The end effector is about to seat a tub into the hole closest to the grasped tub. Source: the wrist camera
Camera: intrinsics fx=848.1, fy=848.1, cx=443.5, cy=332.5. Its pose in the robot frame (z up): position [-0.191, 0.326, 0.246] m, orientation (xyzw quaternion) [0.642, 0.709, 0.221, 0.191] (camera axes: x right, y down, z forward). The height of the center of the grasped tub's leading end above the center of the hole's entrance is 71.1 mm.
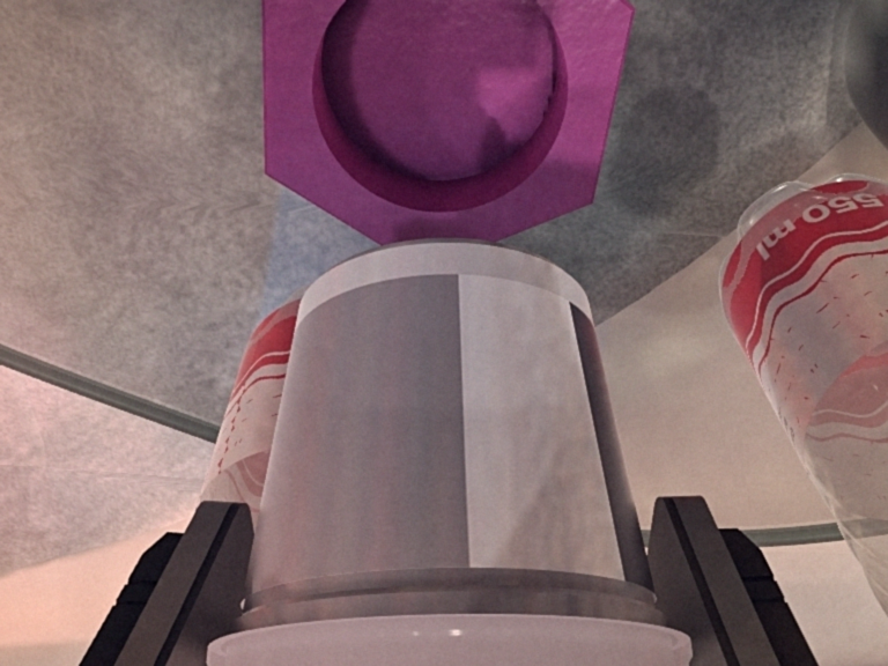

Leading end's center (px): (444, 312)
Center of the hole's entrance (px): (440, 96)
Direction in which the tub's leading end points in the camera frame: [-0.01, -0.89, 0.45]
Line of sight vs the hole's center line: 18°
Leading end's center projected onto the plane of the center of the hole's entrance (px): (440, 159)

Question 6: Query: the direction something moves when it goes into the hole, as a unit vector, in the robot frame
[0.00, 0.00, -1.00]

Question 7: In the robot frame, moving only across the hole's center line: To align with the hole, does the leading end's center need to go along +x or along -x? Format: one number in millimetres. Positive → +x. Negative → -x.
-16

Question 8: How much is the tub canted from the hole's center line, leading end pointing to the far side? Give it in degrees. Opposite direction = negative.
-29

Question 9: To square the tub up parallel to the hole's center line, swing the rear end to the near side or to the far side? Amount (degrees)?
Near side, 29°

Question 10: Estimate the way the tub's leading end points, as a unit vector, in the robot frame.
[-0.48, -0.05, -0.87]

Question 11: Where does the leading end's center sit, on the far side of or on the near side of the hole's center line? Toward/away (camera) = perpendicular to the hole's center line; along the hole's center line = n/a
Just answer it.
Far side

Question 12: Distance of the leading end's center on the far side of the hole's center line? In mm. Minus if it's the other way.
16

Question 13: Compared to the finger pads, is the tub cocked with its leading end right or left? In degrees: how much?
Left, 1°

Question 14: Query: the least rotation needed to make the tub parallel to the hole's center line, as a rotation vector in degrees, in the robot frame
[3, -29, 0]
